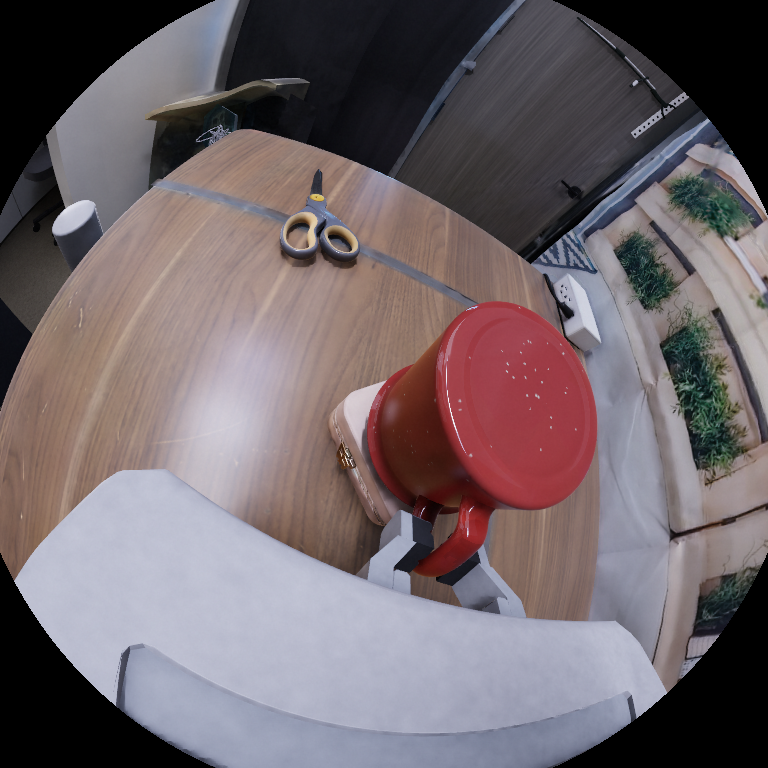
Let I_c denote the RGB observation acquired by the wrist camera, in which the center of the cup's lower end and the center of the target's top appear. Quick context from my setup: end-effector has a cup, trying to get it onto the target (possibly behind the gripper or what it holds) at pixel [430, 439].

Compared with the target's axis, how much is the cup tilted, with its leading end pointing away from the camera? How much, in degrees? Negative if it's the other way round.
10
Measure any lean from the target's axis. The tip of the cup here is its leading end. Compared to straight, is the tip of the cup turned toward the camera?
No
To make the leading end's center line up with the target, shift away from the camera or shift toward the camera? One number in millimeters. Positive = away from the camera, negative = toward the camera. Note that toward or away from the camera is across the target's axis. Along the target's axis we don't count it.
9.0
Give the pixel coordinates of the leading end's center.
(443, 435)
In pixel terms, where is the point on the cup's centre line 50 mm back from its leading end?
(492, 415)
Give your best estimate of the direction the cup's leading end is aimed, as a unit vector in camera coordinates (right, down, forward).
[-0.26, 0.33, 0.91]
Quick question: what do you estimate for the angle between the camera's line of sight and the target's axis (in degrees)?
35 degrees
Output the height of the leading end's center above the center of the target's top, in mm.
26.8 mm
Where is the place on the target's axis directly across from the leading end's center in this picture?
(454, 430)
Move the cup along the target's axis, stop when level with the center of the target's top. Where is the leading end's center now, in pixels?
(420, 443)
